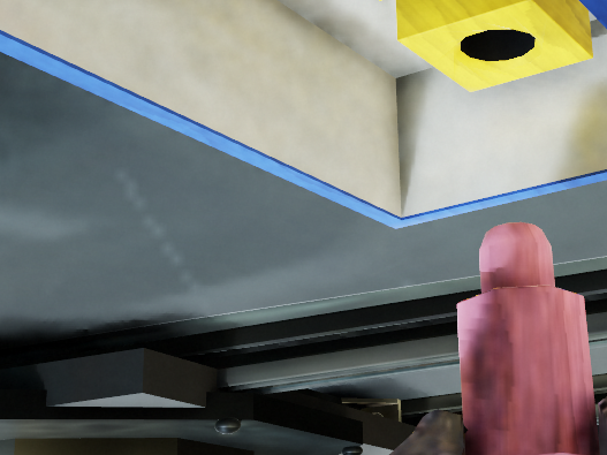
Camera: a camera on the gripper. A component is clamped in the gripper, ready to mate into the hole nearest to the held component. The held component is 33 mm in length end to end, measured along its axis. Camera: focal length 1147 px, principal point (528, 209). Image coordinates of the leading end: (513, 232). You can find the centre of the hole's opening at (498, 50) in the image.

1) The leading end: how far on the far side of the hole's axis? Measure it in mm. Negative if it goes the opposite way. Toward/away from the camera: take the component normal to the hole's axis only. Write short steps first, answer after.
Leading end at (513, 232), hole at (498, 50)
Gap along the axis ≈ 29.2 mm
Pushed straight in, it lands at (499, 44)
Its miss has a component of 5.2 px toward the camera
Scale that way ≈ 3.05 px/mm
Offset = 5.2 / 3.05 = 1.7 mm
So: -1.7

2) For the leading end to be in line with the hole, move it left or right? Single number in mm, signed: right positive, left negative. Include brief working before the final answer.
Leading end at (513, 232), hole at (498, 50)
Gap along the axis ≈ 29.2 mm
Pushed straight in, it lands at (499, 44)
Its miss has a component of 1.8 px right
Scale that way ≈ 6.71 px/mm
Offset = 1.8 / 6.71 = 0.3 mm
So: -0.3

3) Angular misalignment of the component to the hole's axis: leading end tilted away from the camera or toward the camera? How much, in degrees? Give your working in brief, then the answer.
Leading end at (513, 232)
30 mm back along its center line: (530, 445)
If it were straight, that would be at (529, 448)
The difference has a component of 2.3 px toward the camera
At about 0.94 px/mm, that's 2.3 / 0.94 = 2.4 mm
Its rear end leans asin(2.4 / 30) = 5° that way, so its leading end points away from the camera
So: Away, 5°

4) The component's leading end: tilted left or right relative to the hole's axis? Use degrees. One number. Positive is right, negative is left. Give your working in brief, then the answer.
Leading end at (513, 232)
30 mm back along its center line: (530, 445)
If it were straight, that would be at (529, 448)
The difference has a component of 1.3 px right
At about 7.64 px/mm, that's 1.3 / 7.64 = 0.2 mm
Its rear end leans asin(0.2 / 30) = 0° that way
So: 0
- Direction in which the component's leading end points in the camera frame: [-0.08, -0.92, 0.39]
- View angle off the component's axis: 68°
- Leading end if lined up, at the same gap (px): (511, 235)
